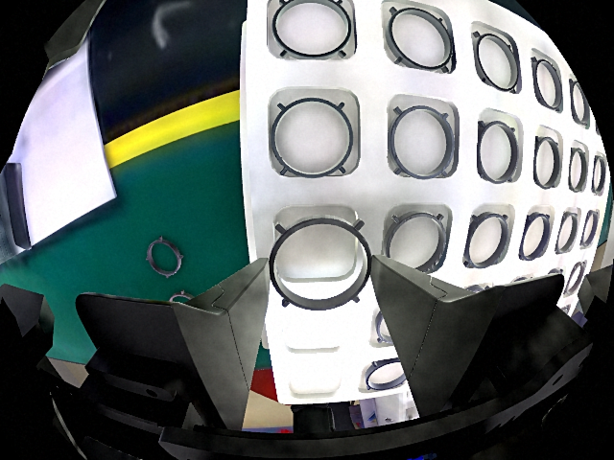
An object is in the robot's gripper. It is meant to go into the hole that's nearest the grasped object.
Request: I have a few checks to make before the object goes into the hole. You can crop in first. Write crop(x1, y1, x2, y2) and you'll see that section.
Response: crop(190, 110, 430, 350)
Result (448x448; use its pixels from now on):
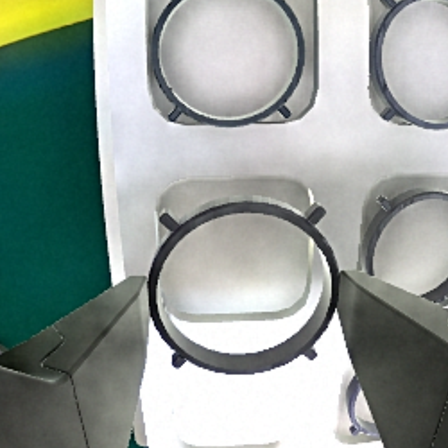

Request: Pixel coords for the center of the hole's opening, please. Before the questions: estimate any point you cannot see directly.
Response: (236, 253)

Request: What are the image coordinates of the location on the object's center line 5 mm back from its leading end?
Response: (244, 293)

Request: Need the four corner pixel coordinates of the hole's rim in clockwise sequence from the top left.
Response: (152, 177), (317, 173), (309, 318), (162, 324)

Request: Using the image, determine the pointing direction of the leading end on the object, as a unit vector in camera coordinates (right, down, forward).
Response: [-0.05, -0.31, 0.95]

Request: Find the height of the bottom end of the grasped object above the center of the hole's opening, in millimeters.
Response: 38.6 mm

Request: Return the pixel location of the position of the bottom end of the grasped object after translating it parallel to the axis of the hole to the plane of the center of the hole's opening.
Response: (232, 232)

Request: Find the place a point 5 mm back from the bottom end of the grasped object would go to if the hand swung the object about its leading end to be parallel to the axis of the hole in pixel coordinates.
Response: (244, 293)

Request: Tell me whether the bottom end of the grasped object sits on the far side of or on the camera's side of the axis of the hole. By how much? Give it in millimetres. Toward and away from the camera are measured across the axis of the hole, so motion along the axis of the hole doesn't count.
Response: Camera's side, 7.7 mm
